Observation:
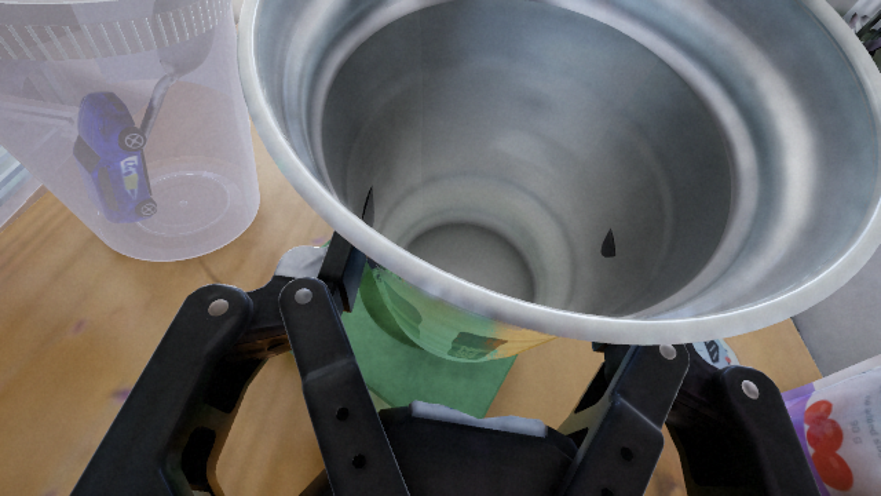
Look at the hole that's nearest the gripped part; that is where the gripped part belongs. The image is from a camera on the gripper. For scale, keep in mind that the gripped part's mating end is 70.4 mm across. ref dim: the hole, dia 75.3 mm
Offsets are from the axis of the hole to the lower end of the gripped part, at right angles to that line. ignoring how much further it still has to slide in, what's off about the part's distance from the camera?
it's too close

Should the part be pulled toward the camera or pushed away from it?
pushed

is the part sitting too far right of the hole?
yes

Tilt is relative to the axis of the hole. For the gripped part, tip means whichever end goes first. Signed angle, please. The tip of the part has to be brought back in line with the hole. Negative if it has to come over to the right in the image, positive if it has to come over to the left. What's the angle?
2°

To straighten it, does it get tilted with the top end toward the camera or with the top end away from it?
Top away

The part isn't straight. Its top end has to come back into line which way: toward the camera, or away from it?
away
